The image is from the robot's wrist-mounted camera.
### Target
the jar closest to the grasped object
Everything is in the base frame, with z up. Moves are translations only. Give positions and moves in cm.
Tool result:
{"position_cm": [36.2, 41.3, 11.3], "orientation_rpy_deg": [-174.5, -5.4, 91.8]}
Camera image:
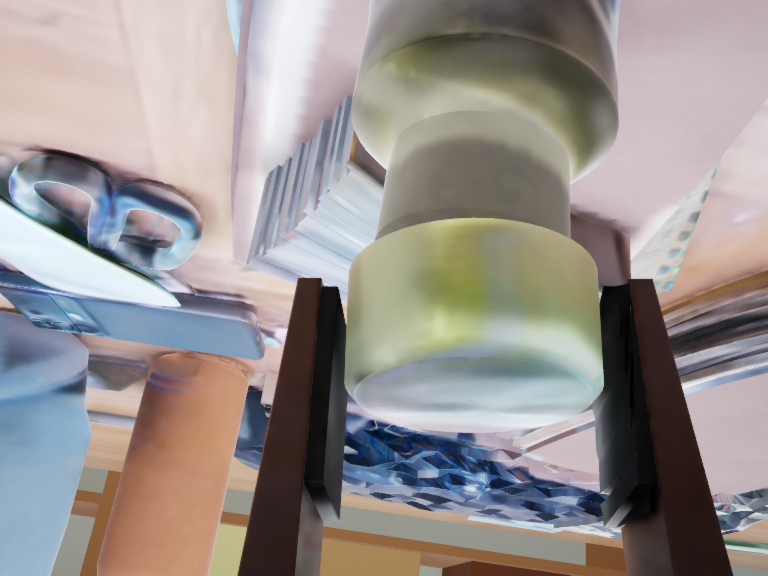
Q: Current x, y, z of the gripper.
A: [36.2, 41.3, 11.3]
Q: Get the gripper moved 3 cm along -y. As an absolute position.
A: [36.2, 38.3, 11.3]
